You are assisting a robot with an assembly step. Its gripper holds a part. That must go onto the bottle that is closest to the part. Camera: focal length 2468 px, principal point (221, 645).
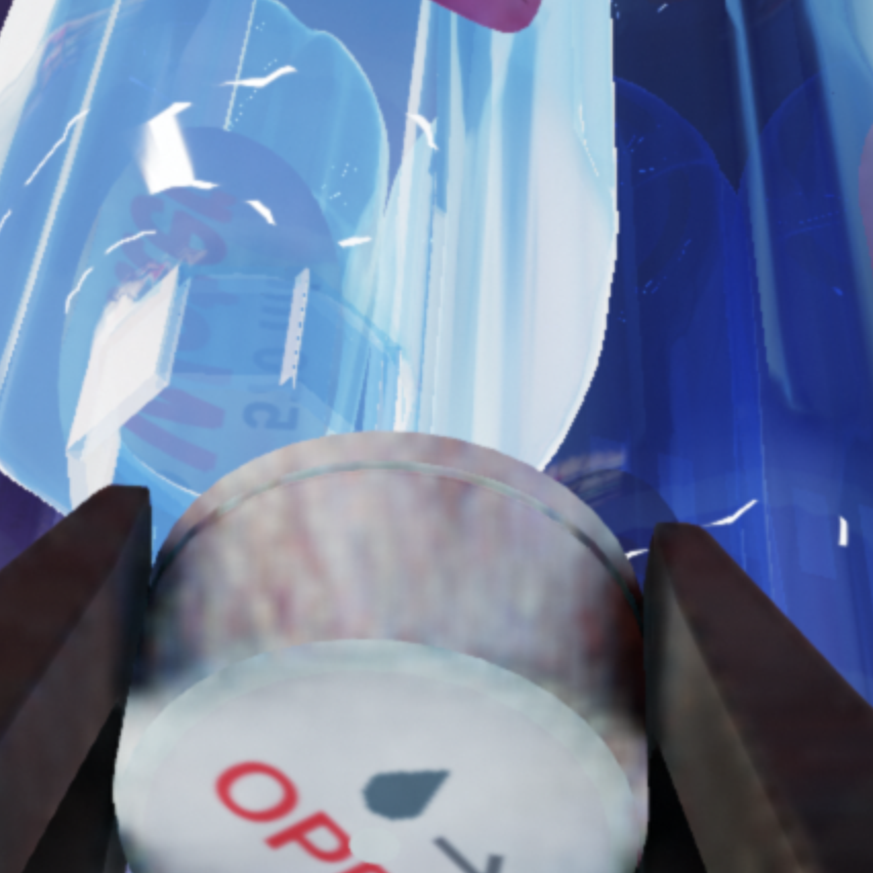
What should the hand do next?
Shift the part 0.0124 m to the left and 0.0144 m further from the camera. Then slide it straight on.
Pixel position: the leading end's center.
(393, 629)
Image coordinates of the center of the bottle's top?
(230, 510)
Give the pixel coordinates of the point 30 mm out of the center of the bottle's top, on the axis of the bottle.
(185, 773)
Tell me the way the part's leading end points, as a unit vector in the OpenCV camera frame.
[0.11, -0.65, 0.75]
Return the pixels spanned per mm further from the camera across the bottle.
10.3
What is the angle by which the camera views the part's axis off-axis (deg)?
40.4
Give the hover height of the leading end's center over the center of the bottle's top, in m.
0.0294
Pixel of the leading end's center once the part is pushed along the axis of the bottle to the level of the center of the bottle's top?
(413, 376)
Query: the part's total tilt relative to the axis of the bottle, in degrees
0.9
